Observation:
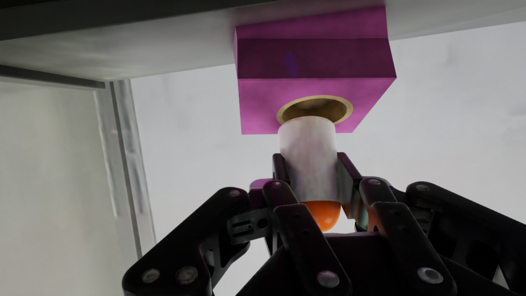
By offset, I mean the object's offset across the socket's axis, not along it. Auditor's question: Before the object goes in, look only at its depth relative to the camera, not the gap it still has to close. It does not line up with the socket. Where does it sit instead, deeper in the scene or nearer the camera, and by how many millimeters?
Deeper in the scene, 7.7 mm
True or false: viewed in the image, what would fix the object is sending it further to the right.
True
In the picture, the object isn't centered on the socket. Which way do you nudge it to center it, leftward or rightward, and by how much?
Rightward, 5.5 mm
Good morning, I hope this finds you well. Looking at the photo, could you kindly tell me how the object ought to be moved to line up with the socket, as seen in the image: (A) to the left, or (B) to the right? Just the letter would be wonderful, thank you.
B
